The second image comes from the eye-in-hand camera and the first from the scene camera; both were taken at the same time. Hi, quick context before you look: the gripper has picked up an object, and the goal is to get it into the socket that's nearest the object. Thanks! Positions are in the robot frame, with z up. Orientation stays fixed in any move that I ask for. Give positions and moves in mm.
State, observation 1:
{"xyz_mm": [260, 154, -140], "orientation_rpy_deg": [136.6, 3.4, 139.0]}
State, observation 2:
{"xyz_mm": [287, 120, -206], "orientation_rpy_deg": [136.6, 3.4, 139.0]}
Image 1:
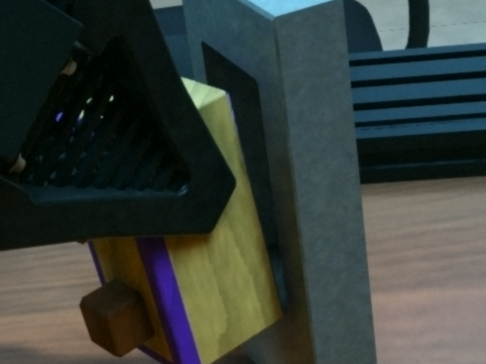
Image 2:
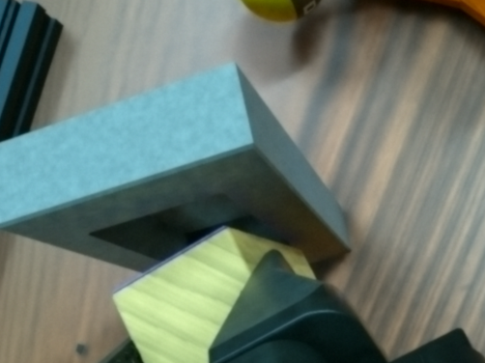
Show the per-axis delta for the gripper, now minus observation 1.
[27, -34, -66]

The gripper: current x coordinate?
287
